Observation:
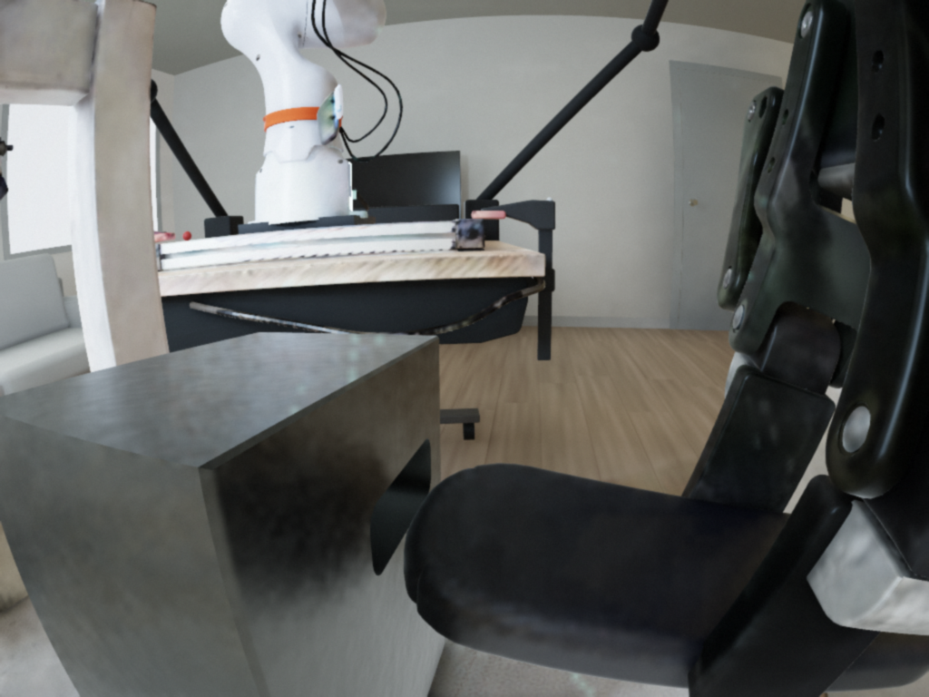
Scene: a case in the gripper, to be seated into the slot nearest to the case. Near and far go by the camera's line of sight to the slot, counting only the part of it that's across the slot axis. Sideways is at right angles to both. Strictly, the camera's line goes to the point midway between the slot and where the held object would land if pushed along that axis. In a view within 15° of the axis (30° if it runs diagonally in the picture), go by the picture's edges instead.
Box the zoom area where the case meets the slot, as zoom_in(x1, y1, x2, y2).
zoom_in(180, 127, 750, 697)
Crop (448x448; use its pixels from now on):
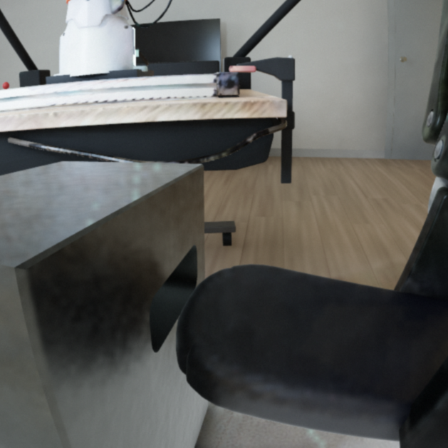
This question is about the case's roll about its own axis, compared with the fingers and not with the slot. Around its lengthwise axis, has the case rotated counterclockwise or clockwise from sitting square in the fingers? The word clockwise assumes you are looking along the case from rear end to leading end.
Counterclockwise
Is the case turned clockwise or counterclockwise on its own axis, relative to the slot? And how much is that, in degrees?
Counterclockwise, 14°
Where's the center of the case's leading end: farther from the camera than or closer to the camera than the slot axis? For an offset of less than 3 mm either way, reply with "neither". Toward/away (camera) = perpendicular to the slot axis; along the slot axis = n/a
Closer
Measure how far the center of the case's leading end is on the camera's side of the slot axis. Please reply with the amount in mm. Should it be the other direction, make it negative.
7
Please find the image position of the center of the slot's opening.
[178, 292]
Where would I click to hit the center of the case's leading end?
[185, 313]
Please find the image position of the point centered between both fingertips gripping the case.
[426, 378]
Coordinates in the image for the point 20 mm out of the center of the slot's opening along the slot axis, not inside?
[259, 299]
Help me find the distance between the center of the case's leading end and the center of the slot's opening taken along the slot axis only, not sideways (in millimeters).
4 mm
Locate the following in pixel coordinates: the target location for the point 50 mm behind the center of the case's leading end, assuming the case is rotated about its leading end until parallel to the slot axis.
[407, 323]
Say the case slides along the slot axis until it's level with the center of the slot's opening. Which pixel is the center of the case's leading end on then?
[168, 311]
